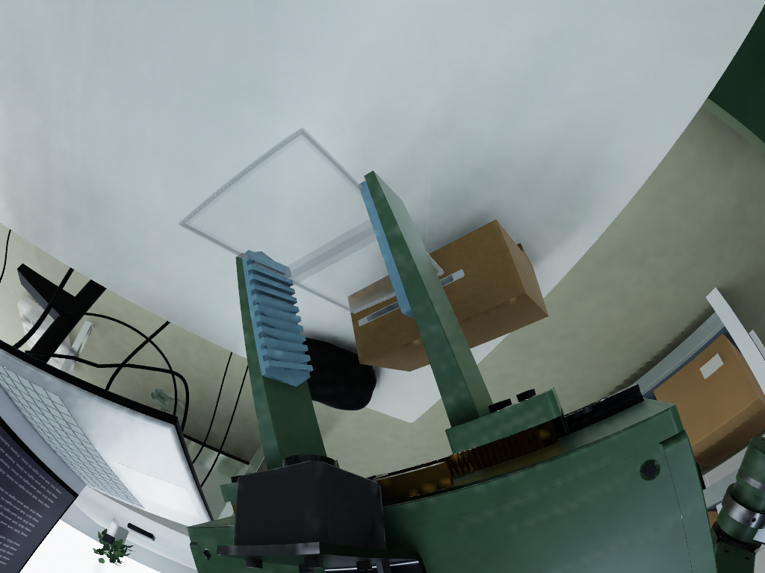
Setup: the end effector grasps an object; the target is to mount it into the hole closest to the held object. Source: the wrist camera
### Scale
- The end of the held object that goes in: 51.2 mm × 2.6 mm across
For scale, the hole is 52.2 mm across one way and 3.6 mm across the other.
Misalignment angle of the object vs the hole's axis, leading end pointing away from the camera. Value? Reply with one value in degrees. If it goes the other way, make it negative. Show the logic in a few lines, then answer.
If it were straight, the object would be seen about 37° from end-on
It's seen about 32° from end-on
Its back end leans 37 - 32 = 5° toward the camera, so its leading end points away from the camera
=> 5
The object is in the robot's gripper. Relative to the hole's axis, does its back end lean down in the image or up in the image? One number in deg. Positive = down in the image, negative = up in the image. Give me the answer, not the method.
-6
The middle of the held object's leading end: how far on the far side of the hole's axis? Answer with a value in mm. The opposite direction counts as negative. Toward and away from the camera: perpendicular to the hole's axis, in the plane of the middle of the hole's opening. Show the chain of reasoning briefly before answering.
Leading end at (397, 293), hole at (407, 299)
Gap along the axis ≈ 5.3 mm
Pushed straight in, it lands at (403, 296)
Its miss has a component of 5.3 px away from the camera
Scale that way ≈ 1.63 px/mm
Offset = 5.3 / 1.63 = 3.3 mm
=> 3.3
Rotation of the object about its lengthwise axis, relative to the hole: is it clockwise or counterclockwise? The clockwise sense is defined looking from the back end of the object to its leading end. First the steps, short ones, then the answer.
Across its leading end, its midline runs from (355, 312) to (443, 272)
Matched to the hole, that would run from (354, 311) to (444, 274)
So it's rolled about 2° counterclockwise
=> Counterclockwise
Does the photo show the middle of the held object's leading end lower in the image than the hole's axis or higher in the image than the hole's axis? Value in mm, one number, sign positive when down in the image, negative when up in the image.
-0.7
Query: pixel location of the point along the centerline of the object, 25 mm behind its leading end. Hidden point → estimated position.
(372, 276)
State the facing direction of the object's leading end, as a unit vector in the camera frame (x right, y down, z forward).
[0.46, 0.32, 0.83]
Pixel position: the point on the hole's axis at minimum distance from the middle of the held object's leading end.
(401, 297)
